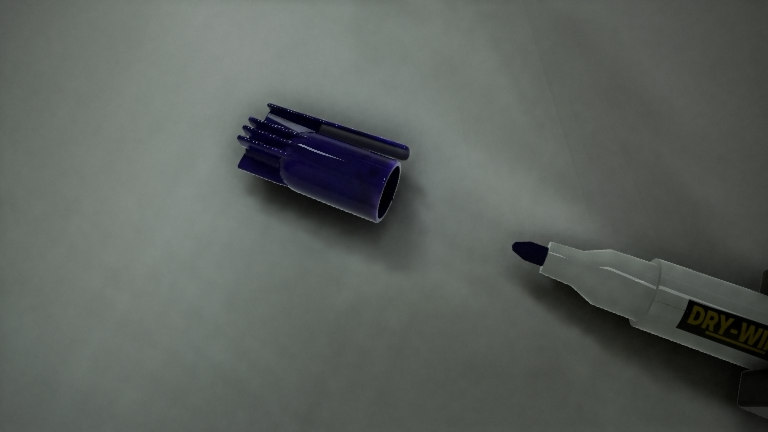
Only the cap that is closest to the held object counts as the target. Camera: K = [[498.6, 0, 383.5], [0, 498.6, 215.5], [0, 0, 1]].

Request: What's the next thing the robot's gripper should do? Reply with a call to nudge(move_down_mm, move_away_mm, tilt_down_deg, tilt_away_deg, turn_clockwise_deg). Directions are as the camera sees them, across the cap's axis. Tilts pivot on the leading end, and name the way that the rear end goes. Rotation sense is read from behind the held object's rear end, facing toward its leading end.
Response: nudge(-1.7, 0.8, 1, 1, 0)
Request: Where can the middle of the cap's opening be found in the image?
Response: x=388, y=192
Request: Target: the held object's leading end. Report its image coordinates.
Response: x=511, y=245
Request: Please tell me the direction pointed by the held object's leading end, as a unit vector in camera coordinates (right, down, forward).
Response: [-0.92, -0.33, 0.22]
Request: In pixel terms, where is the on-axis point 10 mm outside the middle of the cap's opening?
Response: x=428, y=206
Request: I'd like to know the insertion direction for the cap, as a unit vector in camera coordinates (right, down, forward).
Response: [-0.92, -0.34, 0.21]
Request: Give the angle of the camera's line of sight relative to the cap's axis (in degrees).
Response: 78 degrees
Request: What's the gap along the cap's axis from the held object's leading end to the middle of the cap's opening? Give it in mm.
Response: 30.6 mm
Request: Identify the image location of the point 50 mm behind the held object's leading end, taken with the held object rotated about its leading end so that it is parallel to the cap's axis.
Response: x=752, y=333
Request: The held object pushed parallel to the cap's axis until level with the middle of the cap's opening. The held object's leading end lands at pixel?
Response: x=385, y=198
